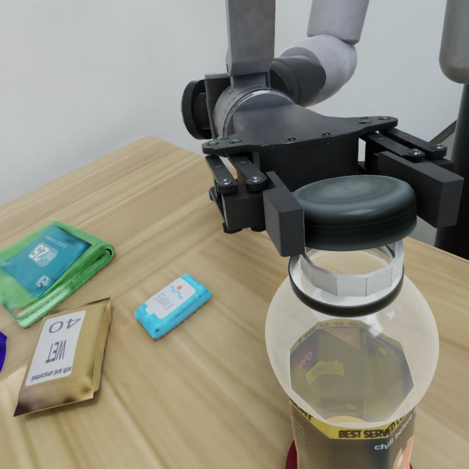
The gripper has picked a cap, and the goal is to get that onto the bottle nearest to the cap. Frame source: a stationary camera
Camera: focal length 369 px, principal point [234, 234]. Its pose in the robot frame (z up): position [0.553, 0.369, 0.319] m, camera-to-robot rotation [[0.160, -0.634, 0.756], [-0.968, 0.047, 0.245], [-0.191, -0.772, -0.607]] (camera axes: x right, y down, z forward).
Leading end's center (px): [348, 225]
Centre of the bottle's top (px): [349, 242]
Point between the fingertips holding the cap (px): [369, 217]
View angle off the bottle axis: 49°
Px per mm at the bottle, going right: 3.0
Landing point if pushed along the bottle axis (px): [348, 243]

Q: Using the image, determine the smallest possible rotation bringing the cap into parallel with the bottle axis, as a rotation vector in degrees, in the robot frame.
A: [2, -17, 0]

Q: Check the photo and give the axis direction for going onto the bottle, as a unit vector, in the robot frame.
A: [0.00, 0.00, -1.00]

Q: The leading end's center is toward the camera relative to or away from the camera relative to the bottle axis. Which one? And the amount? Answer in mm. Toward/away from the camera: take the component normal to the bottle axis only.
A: 0.6 mm toward

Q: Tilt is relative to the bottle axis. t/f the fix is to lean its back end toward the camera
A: true

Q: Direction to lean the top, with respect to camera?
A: Toward the camera.

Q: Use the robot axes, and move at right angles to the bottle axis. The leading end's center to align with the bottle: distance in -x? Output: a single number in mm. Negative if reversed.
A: -0.6

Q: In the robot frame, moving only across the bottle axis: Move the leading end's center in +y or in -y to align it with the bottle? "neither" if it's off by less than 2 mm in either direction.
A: neither

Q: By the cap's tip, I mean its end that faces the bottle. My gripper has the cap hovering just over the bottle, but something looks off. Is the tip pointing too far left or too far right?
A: Too far right.

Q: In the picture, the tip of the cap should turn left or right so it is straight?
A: left
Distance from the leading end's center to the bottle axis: 0.6 mm
